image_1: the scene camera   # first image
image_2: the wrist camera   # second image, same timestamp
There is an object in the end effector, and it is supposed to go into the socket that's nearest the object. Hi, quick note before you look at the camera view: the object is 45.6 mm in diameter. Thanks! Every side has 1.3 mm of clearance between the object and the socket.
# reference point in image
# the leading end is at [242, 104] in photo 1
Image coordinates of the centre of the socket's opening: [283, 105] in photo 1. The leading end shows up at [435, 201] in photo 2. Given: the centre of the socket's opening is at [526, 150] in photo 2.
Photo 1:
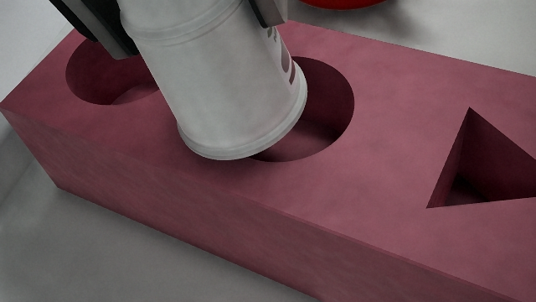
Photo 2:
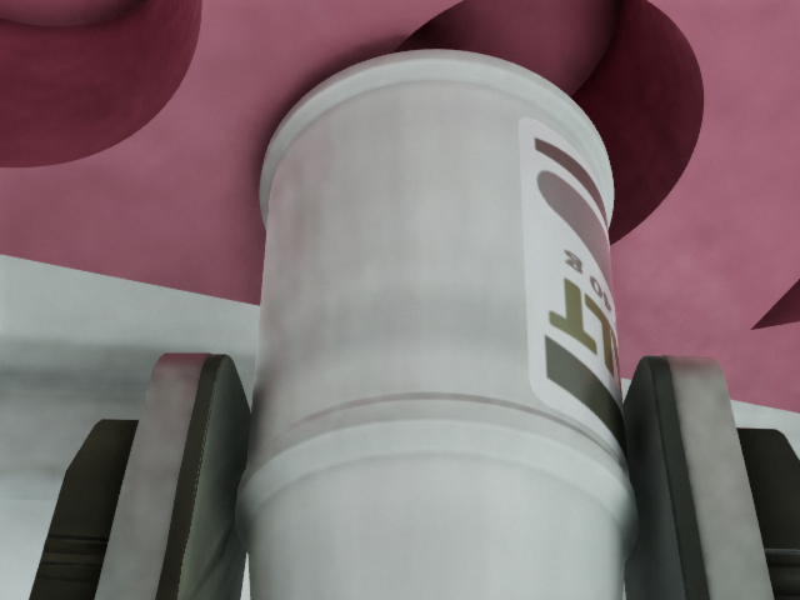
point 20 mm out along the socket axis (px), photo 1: [275, 62]
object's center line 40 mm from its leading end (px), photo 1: [193, 14]
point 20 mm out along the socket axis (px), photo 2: [565, 250]
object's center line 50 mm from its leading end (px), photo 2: [427, 549]
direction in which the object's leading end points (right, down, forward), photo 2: [0.04, -0.72, 0.69]
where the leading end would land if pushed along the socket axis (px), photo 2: [429, 178]
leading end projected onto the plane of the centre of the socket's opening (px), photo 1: [244, 114]
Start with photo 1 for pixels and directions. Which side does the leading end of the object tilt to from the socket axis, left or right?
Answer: right
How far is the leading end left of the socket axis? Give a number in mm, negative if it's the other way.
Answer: 13.5
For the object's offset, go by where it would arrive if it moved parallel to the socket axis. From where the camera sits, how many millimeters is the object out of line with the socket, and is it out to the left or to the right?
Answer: 13.5 mm, to the left
